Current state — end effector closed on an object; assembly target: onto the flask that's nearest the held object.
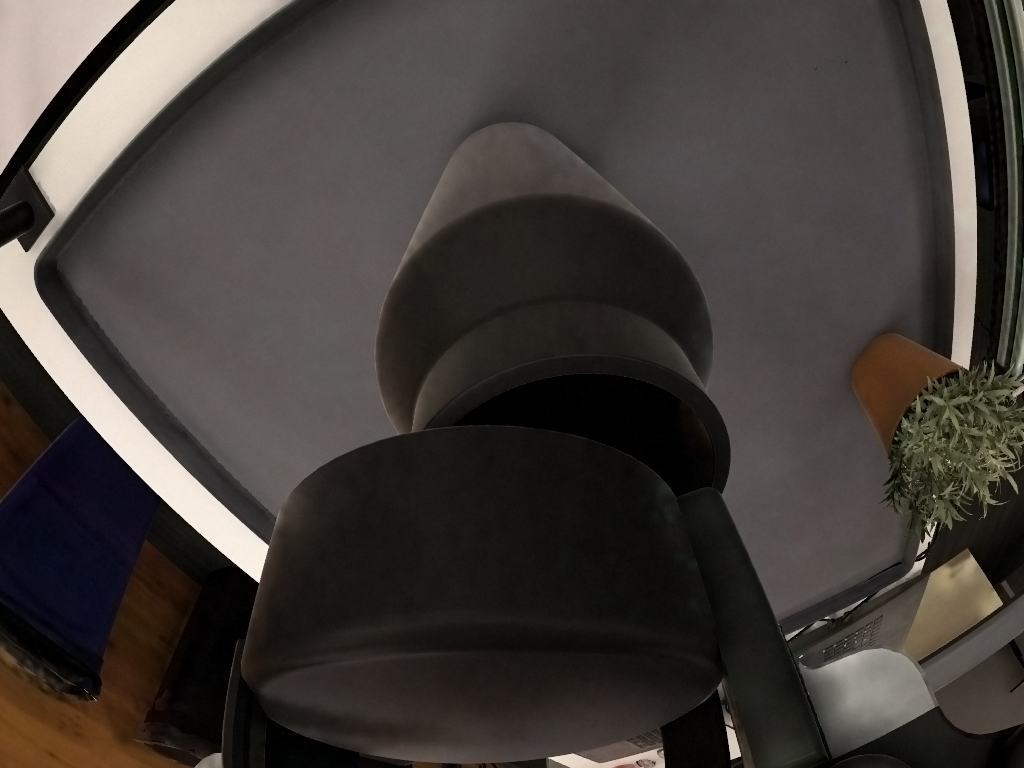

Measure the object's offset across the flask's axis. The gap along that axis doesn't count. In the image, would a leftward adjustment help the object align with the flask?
No
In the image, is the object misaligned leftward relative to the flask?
Yes
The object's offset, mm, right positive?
-14.6 mm
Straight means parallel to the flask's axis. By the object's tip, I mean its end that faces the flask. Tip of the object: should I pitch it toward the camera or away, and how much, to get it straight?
Away, 5°
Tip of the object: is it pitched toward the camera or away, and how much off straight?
Toward, 5°
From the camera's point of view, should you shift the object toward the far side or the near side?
The near side
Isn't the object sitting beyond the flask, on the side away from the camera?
Yes
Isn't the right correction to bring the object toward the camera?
Yes
